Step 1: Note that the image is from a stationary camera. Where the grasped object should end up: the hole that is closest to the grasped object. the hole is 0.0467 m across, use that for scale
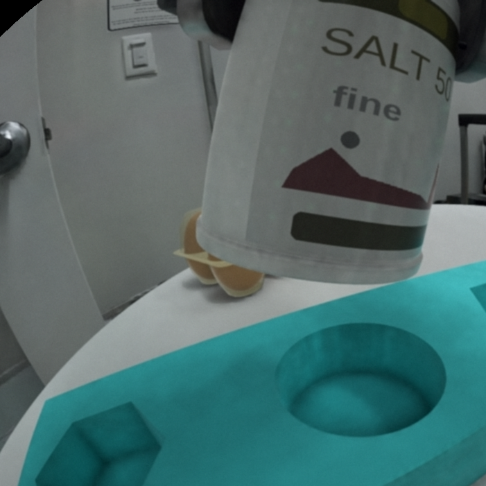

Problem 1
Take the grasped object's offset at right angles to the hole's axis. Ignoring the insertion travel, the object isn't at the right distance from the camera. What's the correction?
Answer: Move it farther from the camera.

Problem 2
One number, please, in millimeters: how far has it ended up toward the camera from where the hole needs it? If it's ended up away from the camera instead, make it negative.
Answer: +2.4 mm

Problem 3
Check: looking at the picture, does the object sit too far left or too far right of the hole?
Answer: Too far left

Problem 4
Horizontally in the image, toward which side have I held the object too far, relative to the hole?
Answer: The left.

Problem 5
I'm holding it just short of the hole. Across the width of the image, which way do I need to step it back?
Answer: To the right.

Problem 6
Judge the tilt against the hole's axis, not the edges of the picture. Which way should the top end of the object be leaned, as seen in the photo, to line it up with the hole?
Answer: Left
